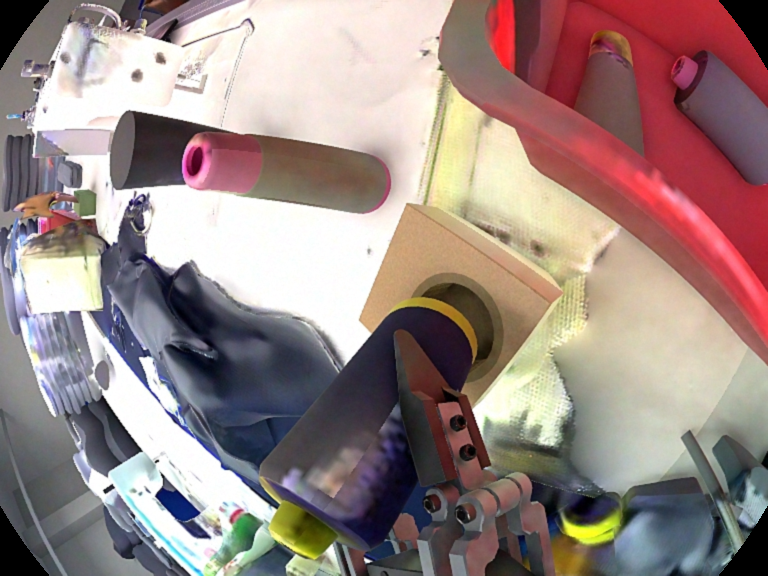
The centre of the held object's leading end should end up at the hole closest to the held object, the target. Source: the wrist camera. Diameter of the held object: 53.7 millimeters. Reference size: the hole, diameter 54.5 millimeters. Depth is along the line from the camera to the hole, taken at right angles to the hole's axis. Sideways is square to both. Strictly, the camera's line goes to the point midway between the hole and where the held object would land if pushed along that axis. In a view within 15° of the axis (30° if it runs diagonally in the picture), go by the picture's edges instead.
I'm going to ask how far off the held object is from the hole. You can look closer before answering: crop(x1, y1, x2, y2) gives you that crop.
crop(60, 116, 520, 576)
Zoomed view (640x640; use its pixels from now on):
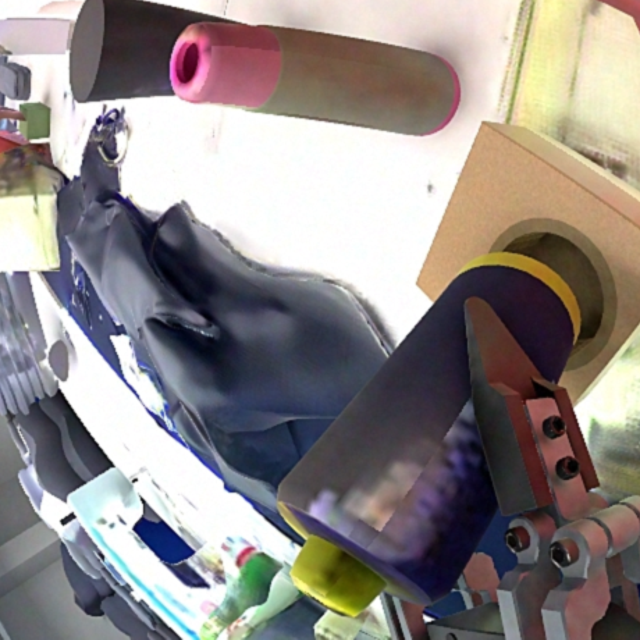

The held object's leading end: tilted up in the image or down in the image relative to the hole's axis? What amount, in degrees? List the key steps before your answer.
Leading end at (513, 313)
50 mm back along its center line: (458, 402)
If it were straight, that would be at (419, 353)
The difference has a component of 60.4 px down in the image
At about 3.2 px/mm, that's 60.4 / 3.2 = 18.9 mm
Its back end leans asin(18.9 / 50) = 22° that way, so its leading end points up in the image
Answer: 22° up

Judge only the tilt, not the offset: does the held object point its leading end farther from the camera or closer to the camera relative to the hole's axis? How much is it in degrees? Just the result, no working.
5° farther

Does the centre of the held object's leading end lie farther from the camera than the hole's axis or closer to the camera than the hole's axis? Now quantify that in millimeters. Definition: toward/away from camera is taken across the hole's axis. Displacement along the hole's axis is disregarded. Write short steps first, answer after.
Leading end at (513, 313), hole at (543, 297)
Gap along the axis ≈ 15.2 mm
Pushed straight in, it lands at (534, 304)
Its miss has a component of 10.7 px farther from the camera
Scale that way ≈ 1.96 px/mm
Offset = 10.7 / 1.96 = 5.5 mm
Answer: 5.5 mm farther

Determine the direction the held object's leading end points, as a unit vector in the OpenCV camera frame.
[0.44, -0.42, 0.79]
